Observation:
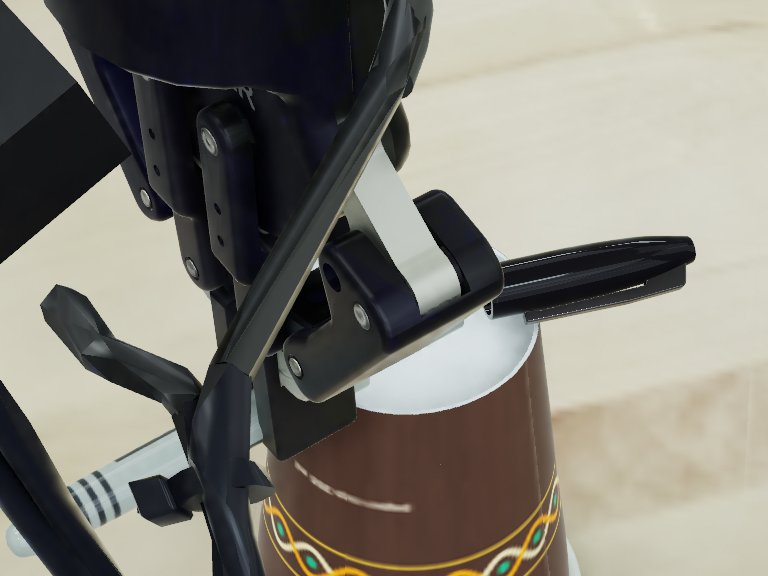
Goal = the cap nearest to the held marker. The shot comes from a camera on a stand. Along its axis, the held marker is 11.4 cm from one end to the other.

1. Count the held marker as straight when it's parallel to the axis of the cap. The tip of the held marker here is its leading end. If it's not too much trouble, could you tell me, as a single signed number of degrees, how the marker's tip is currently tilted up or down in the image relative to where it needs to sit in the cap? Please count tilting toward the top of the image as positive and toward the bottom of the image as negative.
+15°

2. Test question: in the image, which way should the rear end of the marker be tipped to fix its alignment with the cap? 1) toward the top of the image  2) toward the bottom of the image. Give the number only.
1

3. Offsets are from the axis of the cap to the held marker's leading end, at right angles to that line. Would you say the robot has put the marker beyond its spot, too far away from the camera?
No

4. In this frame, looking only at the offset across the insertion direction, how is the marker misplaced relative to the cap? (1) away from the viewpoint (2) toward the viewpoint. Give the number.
2

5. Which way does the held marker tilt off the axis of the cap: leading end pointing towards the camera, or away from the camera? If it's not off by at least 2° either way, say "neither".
Away

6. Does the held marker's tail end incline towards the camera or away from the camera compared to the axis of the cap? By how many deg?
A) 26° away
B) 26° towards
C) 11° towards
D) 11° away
C

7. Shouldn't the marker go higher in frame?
Yes

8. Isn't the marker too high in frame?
No

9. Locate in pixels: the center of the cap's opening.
(484, 293)

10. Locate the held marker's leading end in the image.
(452, 310)

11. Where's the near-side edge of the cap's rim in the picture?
(489, 292)

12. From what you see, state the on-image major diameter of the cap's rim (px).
44 px

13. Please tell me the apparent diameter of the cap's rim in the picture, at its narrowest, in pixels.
9 px

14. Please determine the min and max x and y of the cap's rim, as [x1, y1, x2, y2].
[478, 271, 491, 315]

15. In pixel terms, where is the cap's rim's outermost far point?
(480, 294)

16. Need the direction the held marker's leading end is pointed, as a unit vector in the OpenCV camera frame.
[0.83, -0.43, 0.35]

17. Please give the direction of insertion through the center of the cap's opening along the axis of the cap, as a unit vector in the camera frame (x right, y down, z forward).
[0.96, -0.21, 0.17]

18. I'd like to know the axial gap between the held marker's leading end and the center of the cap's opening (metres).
0.0097 m

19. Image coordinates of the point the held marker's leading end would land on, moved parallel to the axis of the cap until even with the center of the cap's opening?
(493, 301)
